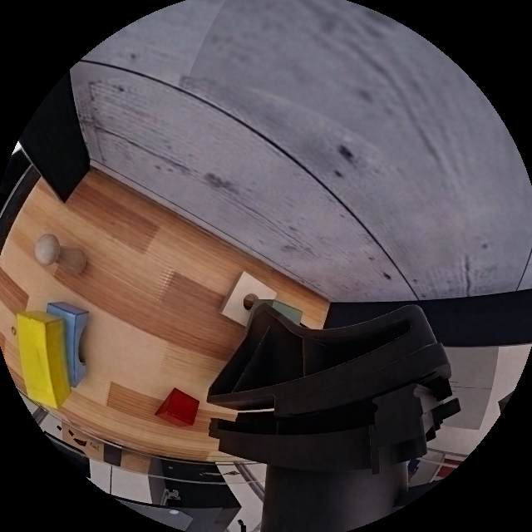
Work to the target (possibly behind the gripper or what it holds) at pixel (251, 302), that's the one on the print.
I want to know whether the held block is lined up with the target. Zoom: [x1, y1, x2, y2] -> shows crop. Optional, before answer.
[170, 200, 340, 370]
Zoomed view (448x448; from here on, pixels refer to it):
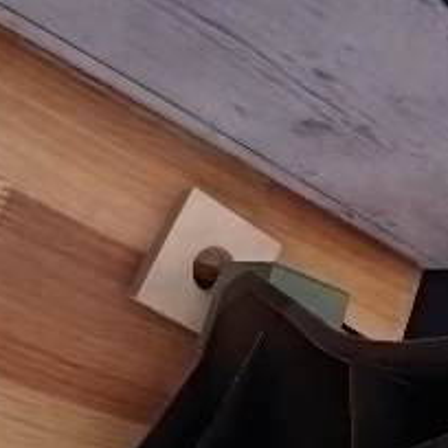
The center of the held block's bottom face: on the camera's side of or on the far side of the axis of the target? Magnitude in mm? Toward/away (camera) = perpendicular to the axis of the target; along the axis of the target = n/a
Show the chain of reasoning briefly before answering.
Leading end at [247, 317], target at [214, 270]
Gap along the axis ≈ 19.0 mm
Pushed straight on, it lands at [220, 311]
Its miss has a component of 12.2 px away from the camera
Scale that way ≈ 2.53 px/mm
Offset = 12.2 / 2.53 = 4.8 mm
Answer: 4.8 mm to the far side
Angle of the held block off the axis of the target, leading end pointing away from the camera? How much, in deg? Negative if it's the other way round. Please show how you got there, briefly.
Leading end at [247, 317]
10 mm back along its center line: [263, 320]
If it were straight, that would be at [263, 321]
The difference has a component of 0.2 px towards the camera
At about 2.77 px/mm, that's 0.2 / 2.77 = 0.1 mm
Its tail end leans asin(0.1 / 10) = 1° that way, so its leading end points away from the camera
Answer: 1
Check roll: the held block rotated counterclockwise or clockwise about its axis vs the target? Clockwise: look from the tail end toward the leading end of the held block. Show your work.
Across its leading end, its midline runs from [233, 360] to [260, 275]
Matched to the target, that would run from [228, 358] to [265, 277]
So it's rolled about 8° counterclockwise
Answer: Counterclockwise
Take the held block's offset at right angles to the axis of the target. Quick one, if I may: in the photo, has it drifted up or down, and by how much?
Down, 14.1 mm
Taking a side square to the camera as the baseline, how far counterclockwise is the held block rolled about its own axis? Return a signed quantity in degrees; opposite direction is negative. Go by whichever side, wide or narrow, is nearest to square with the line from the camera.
-6
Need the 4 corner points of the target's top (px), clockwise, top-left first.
[194, 185], [283, 243], [235, 349], [136, 298]
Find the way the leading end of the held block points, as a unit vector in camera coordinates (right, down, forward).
[-0.51, 0.14, 0.85]
